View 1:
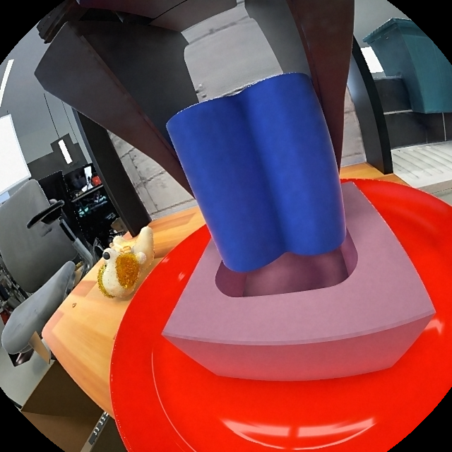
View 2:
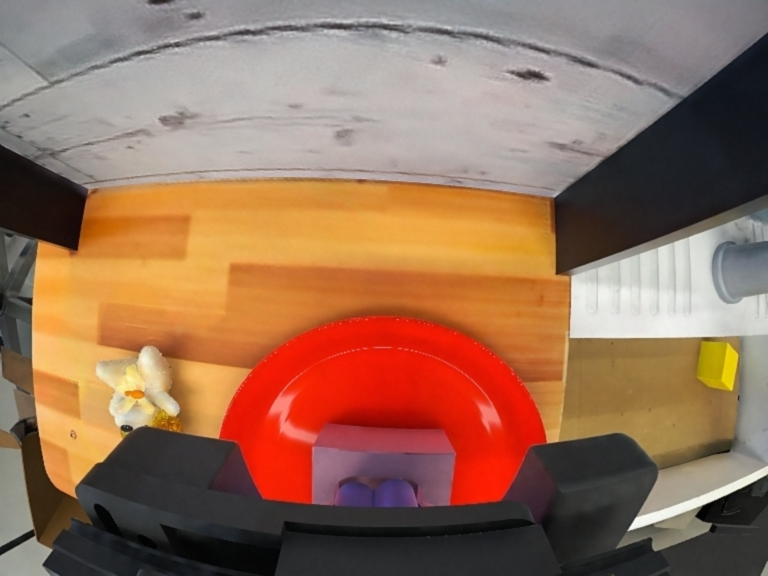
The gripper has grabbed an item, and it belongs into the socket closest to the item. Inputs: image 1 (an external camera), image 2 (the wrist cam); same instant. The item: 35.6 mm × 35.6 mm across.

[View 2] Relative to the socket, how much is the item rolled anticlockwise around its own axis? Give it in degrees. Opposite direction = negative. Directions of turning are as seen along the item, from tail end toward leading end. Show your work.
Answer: Across its leading end, its midline runs from [339, 515] to [415, 510]
Matched to the socket, that would run from [338, 511] to [415, 514]
So it's rolled about 8° anticlockwise
Final answer: 8
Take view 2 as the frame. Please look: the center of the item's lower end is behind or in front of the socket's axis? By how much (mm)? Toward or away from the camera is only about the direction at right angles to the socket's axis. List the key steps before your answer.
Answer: View 2: leading end at [377, 513], socket at [377, 514]
View 1: leading end at [281, 230], socket at [283, 241]
Let g be the gap along the axis, d the offset away from view 2's camera, and s the offset to the right in view 2
s ≈ -0.1 mm
In view 2 it looks -0.3 mm out along the axis: 0.53 g + 0.85 d = -0.3
In view 1 it looks 3.5 mm out along the axis: 0.81 g - 0.58 d - 0.09 s = 3.5
Solving: g = 2.8 mm, d = -2.1 mm
Final answer: in front, 2.1 mm
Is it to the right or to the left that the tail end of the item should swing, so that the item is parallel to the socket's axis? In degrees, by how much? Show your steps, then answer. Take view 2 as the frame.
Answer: Leading end at [377, 513]
10 mm back along its center line: [377, 523]
If it were straight, that would be at [376, 524]
The difference has a component of 0.4 px to the right
At about 2.28 px/mm, that's 0.4 / 2.28 = 0.2 mm
Its tail end leans asin(0.2 / 10) = 1° that way, so its leading end points to the left
Final answer: left, 1°
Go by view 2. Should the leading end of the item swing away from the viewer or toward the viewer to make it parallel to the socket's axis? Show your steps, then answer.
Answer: If it were straight, the item would be seen about 32° from end-on
It's seen about 26° from end-on
Its tail end leans 32 - 26 = 6° toward the viewer, so its leading end points away from the viewer
Final answer: toward
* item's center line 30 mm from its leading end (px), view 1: [251, 135]
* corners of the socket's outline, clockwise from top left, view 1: [237, 220], [332, 198], [367, 279], [206, 298]
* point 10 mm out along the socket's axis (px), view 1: [275, 214]
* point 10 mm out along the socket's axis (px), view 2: [376, 525]
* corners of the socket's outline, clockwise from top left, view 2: [334, 474], [424, 478], [417, 548], [333, 544]
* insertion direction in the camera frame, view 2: [0.00, 0.07, 1.00]
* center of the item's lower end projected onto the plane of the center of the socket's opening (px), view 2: [377, 510]
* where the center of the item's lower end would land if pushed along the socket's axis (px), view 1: [283, 237]
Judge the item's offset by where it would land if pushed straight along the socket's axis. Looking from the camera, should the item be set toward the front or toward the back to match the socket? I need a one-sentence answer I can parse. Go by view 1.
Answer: It should be set toward the front.
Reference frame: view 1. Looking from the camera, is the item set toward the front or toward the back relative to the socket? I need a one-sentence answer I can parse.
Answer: It is set toward the back.
